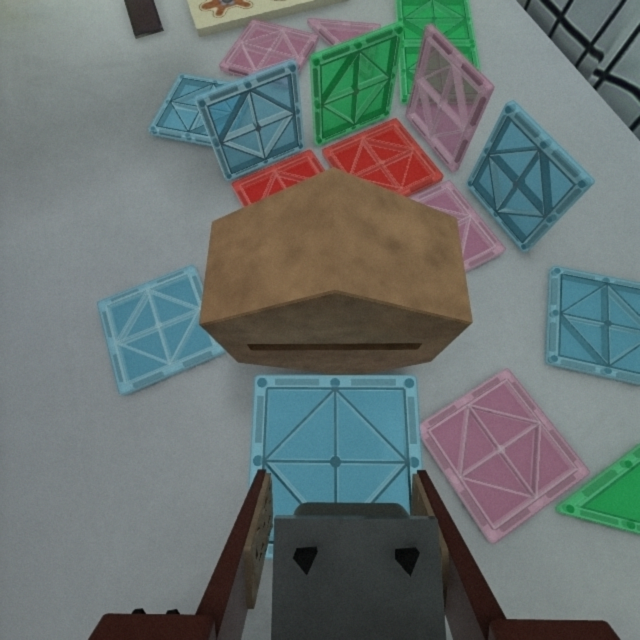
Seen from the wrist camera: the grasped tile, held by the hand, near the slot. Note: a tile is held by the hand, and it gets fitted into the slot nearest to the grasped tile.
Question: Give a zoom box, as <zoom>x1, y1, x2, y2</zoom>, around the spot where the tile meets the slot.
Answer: <zoom>140, 270, 450, 580</zoom>
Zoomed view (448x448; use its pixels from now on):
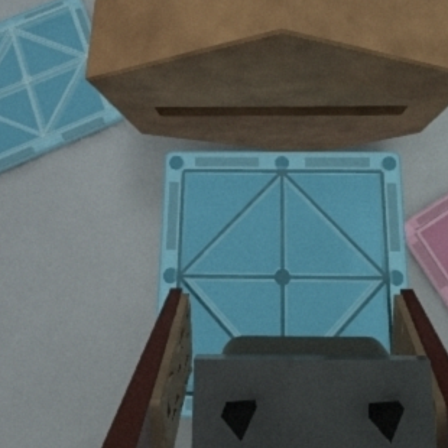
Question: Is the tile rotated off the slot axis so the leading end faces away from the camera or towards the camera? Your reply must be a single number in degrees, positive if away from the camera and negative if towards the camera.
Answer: -4.8
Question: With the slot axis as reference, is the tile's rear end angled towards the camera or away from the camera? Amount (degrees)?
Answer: 4.8° away
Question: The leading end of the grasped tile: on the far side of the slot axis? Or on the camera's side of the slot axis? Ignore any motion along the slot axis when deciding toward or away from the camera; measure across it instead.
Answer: Far side
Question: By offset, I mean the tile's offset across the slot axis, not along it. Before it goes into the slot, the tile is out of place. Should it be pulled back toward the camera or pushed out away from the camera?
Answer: Pulled back
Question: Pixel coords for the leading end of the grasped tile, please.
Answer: [281, 152]
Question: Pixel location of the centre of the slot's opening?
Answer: [280, 111]
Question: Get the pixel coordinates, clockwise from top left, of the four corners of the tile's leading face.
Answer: [167, 151], [398, 151], [394, 153], [170, 153]
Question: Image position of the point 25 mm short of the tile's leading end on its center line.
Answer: [282, 233]
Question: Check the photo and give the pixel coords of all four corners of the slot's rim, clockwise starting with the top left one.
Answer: [153, 106], [408, 105], [400, 115], [160, 116]
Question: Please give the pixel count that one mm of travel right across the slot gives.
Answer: 3.1
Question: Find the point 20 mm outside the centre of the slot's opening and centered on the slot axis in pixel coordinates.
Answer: [280, 173]
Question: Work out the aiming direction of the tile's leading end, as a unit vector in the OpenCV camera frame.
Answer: [0.01, -0.96, 0.27]
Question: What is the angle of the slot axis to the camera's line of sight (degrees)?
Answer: 73.8
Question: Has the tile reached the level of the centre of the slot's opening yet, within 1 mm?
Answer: No
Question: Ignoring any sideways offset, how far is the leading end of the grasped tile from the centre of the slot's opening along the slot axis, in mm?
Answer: 12.3 mm
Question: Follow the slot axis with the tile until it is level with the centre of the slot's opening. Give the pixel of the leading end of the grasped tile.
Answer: [281, 115]
